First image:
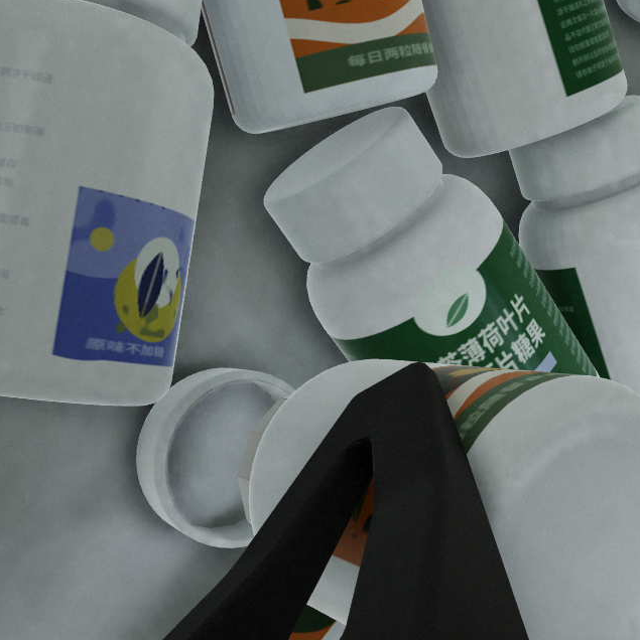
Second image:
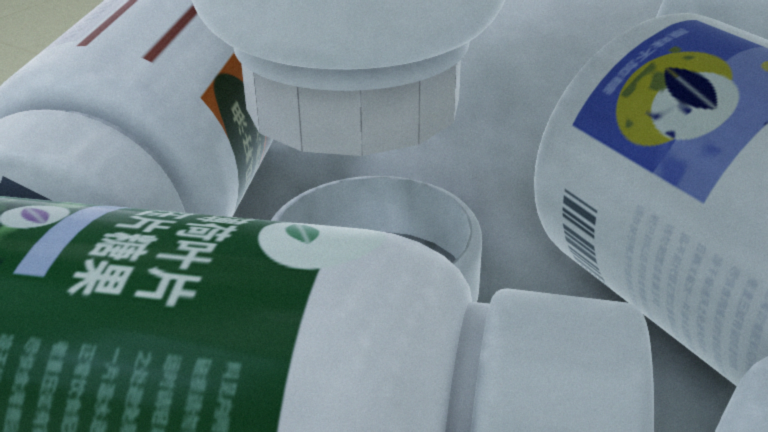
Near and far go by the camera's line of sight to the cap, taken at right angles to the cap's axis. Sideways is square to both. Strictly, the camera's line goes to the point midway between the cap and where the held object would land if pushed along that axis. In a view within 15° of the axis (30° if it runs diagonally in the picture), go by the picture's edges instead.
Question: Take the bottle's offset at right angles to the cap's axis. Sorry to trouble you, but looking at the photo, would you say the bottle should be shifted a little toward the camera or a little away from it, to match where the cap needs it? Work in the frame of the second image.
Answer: away
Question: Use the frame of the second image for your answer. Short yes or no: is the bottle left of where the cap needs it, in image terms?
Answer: Yes
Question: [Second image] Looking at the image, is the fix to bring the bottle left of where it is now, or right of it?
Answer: The fix is to bring it right.
